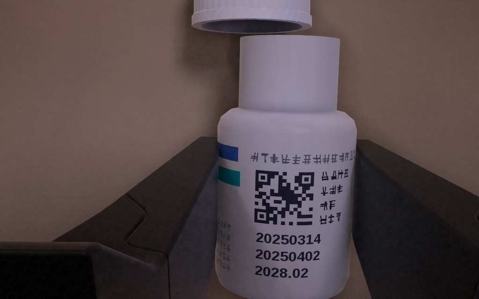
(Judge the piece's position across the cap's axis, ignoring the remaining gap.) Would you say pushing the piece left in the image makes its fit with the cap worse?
No
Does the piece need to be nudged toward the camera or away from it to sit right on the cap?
Away from it
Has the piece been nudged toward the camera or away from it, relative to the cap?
Toward it
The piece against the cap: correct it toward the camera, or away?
away
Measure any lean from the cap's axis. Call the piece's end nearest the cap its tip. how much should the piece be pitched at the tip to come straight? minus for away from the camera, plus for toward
-1.8°
